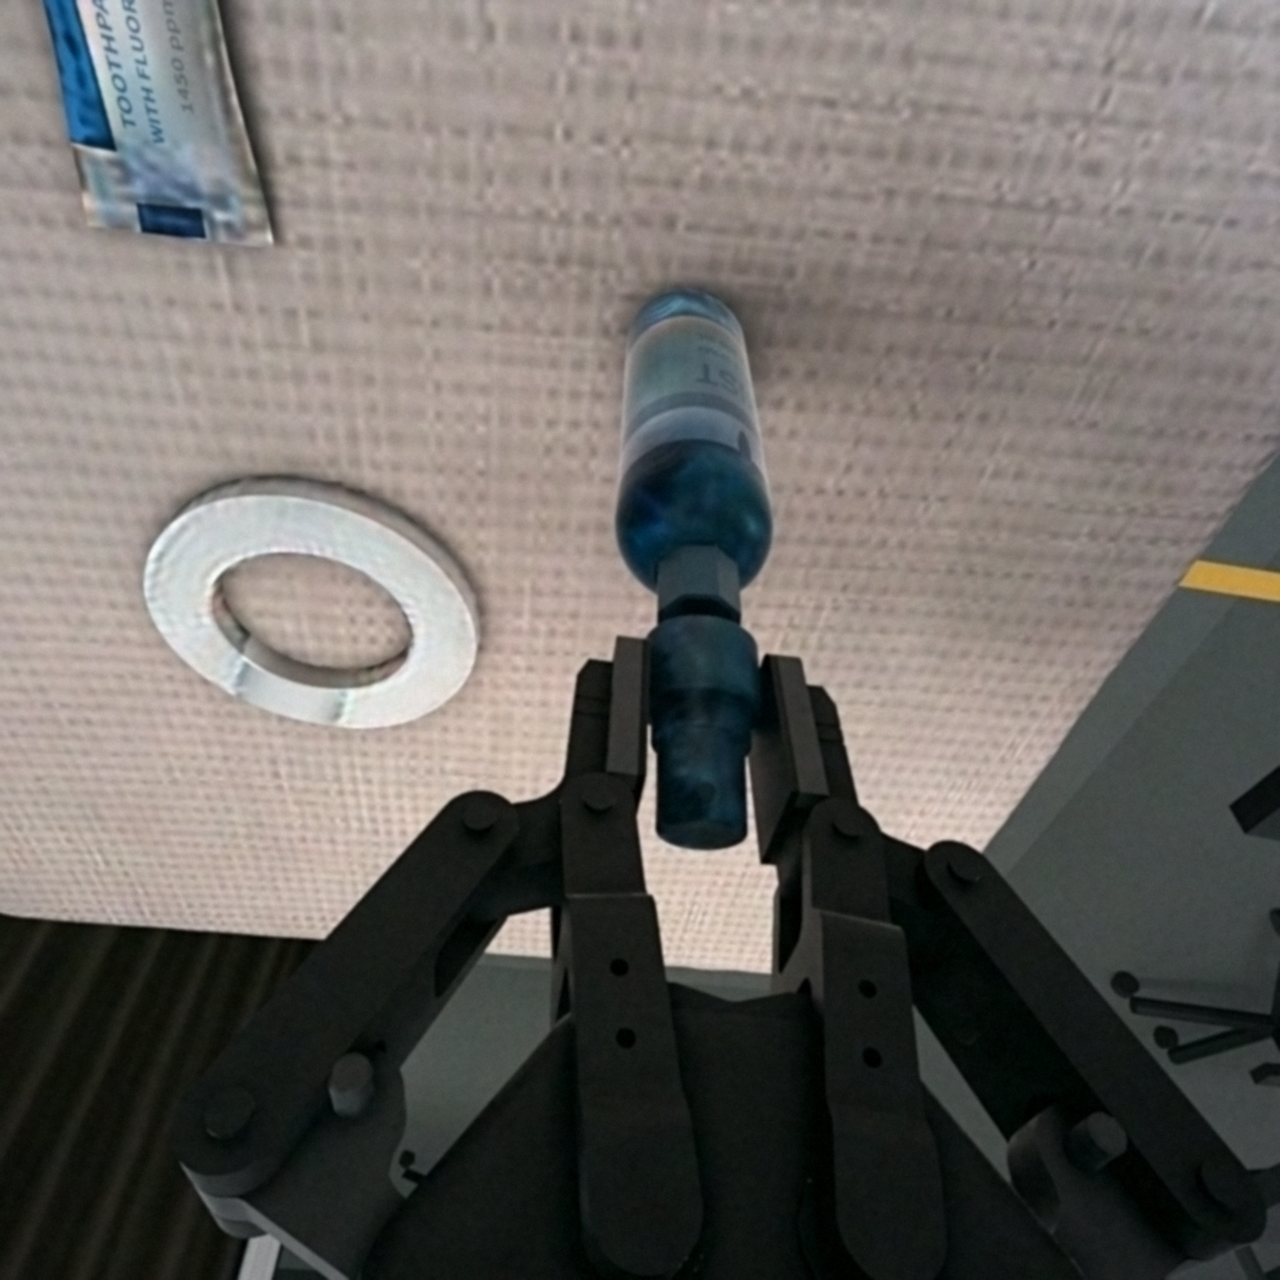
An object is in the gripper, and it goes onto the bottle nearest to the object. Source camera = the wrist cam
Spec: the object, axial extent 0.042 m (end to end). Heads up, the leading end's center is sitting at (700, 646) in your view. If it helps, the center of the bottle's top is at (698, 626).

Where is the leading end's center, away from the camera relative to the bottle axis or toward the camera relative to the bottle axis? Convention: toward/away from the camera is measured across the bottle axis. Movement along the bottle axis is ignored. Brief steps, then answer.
Leading end at (700, 646), bottle at (698, 626)
Gap along the axis ≈ 3.6 mm
Pushed straight on, it lands at (700, 634)
Its miss has a component of 7.9 px away from the camera
Scale that way ≈ 3.43 px/mm
Offset = 7.9 / 3.43 = 2.3 mm
Final answer: away
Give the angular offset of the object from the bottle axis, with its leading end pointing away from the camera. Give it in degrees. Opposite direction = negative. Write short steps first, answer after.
If it were straight, the object would be seen about 44° from end-on
It's seen about 56° from end-on
Its rear end leans 56 - 44 = 12° away from the camera, so its leading end points toward the camera
Final answer: -12
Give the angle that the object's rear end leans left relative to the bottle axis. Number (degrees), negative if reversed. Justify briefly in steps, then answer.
Leading end at (700, 646)
30 mm back along its center line: (697, 776)
If it were straight, that would be at (705, 758)
The difference has a component of 8.8 px left
At about 5.3 px/mm, that's 8.8 / 5.3 = 1.7 mm
Its rear end leans asin(1.7 / 30) = 3° that way, so its leading end points right
Final answer: +3
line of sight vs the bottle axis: 43°
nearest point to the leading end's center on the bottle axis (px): (699, 638)
